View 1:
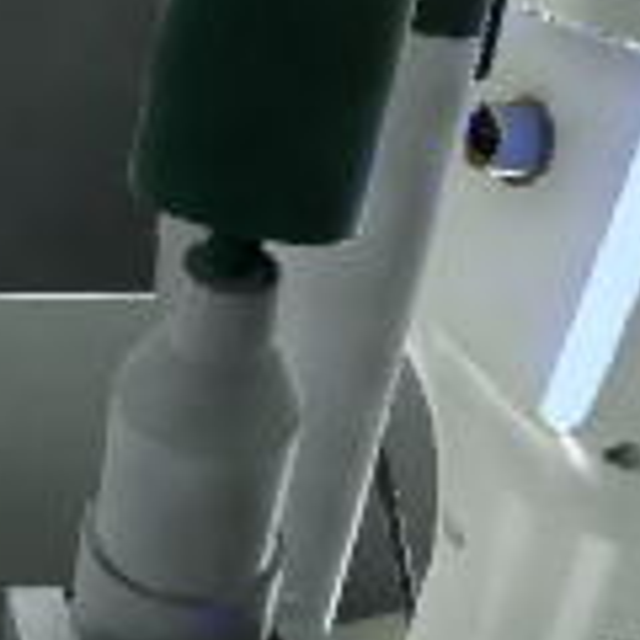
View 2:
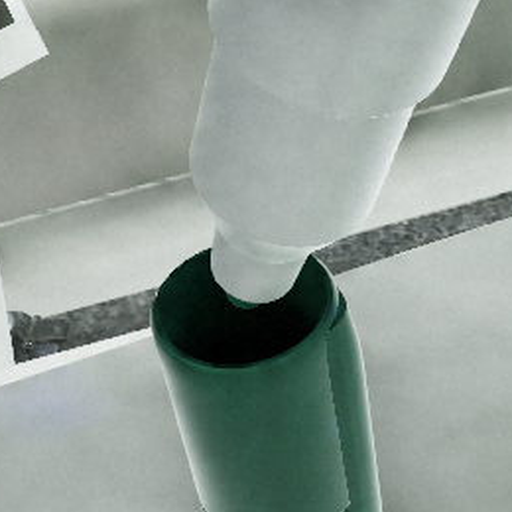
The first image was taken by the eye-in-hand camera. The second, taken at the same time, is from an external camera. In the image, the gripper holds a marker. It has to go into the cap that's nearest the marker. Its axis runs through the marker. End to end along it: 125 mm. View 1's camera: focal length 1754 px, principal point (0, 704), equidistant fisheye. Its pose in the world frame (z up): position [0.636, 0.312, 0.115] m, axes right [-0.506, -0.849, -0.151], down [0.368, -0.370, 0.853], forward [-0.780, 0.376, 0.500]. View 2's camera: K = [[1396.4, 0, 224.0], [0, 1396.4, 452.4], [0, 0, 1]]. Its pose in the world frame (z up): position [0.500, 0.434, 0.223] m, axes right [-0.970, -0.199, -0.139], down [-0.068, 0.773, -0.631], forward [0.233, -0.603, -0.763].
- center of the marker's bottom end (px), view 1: (239, 216)
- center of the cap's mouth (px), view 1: (242, 208)
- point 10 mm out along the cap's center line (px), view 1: (213, 346)
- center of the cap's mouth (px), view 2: (242, 302)
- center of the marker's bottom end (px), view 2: (242, 298)
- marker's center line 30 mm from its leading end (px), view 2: (331, 26)
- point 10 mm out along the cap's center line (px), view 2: (226, 212)
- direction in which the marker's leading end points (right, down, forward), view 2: [-0.18, 0.50, 0.85]
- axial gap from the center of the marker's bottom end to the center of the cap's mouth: 0.6 mm
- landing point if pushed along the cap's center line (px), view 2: (243, 304)
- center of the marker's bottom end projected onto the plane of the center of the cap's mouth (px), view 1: (241, 208)
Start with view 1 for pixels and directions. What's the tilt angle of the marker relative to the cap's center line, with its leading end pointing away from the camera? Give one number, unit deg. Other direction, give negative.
-20
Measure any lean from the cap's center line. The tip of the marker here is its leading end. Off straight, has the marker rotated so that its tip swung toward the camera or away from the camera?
Toward the camera
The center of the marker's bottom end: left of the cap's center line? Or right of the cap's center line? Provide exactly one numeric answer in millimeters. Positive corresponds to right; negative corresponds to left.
-0.1
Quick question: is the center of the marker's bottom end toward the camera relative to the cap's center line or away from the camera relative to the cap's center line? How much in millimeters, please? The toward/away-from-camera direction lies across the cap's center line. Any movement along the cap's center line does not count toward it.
away, 0.2 mm
